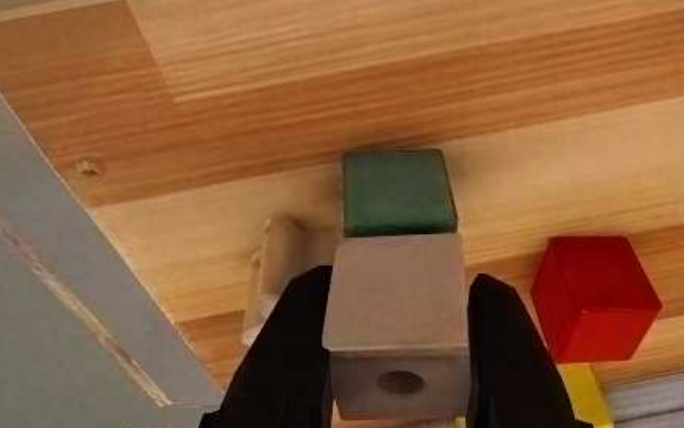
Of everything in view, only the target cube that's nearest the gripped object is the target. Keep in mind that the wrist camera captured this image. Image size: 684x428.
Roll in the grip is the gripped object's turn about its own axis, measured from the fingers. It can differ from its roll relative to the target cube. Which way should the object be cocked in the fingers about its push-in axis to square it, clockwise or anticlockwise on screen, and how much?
clockwise, 7.2°

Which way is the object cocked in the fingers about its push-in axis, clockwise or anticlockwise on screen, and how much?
anticlockwise, 7.2°

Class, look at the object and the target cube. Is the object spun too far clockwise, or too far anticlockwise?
anticlockwise

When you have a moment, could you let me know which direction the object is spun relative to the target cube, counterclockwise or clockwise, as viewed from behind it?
Counterclockwise

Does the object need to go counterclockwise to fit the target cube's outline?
No

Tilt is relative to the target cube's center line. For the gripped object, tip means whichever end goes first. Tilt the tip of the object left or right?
Left

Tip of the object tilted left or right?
Right

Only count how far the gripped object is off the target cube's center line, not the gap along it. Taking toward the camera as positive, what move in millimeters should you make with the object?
-3 mm

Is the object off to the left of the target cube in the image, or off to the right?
It's off to the right.

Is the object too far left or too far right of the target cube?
right

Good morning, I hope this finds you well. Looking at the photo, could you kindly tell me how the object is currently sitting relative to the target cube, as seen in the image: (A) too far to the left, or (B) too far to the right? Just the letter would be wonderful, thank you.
B
